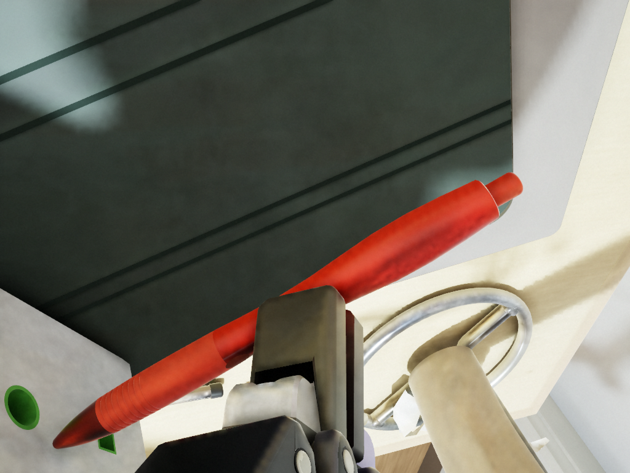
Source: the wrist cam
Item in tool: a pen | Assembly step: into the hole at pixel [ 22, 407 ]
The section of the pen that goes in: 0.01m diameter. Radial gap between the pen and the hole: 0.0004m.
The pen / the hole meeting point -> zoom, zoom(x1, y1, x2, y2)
zoom(0, 233, 240, 473)
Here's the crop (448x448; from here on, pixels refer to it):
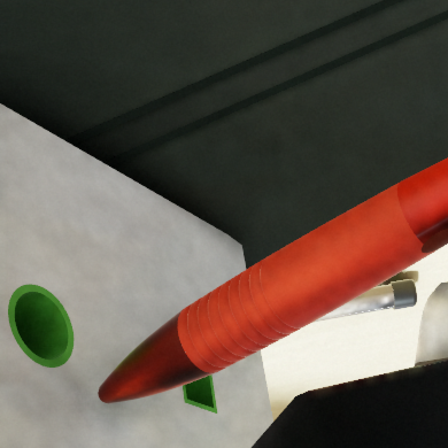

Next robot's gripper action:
Swing the pen's rear end 3.4 deg away from the camera, pivoting on its leading end. Move the pen 13.6 mm up in the image and 1.4 mm towards the camera. Then push it straight in.
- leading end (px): [104, 395]
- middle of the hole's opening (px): [42, 325]
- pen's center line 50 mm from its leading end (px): [384, 235]
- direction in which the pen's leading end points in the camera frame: [-0.86, 0.50, 0.10]
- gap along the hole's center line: 2.9 mm
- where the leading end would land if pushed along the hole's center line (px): [87, 403]
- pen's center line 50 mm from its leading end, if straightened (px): [394, 238]
